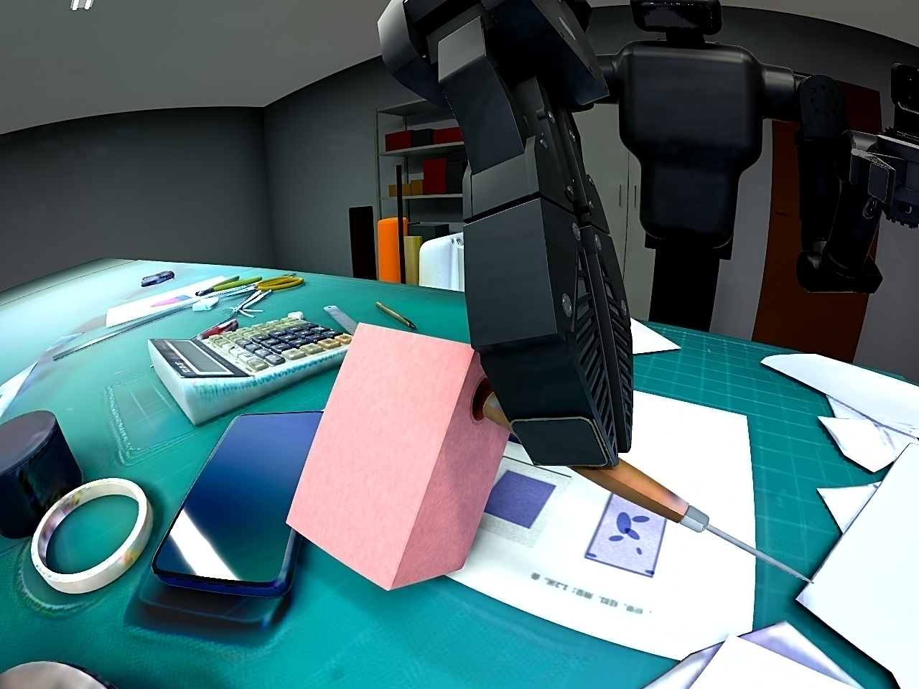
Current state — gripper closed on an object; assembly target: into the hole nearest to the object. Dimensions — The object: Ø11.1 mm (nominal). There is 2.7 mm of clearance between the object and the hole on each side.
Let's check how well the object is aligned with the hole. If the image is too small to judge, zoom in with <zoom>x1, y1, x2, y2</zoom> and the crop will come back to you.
<zoom>430, 350, 530, 450</zoom>
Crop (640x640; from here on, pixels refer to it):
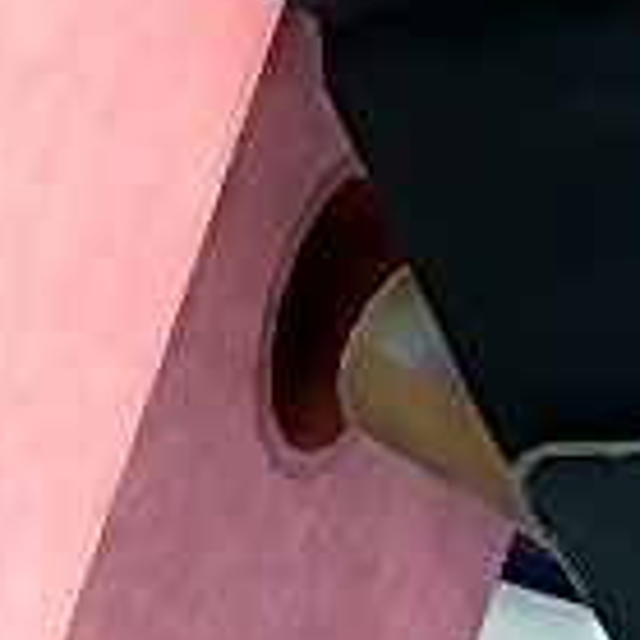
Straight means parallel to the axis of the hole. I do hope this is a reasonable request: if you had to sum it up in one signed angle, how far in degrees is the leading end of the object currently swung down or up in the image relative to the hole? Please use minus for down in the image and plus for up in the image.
+15°
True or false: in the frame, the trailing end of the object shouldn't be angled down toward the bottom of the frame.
True
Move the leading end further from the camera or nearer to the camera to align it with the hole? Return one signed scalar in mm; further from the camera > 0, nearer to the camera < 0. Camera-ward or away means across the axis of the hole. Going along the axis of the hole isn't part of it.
0.6
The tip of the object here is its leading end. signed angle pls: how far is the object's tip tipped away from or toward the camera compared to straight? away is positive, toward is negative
+3°
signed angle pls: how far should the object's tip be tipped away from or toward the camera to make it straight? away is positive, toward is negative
-3°
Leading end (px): (388, 333)
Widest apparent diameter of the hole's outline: 294 px
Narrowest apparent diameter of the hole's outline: 119 px
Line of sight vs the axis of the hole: 66°
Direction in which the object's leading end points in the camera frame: [-0.74, -0.40, 0.55]
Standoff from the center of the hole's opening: 3.4 mm
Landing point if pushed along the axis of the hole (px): (336, 319)
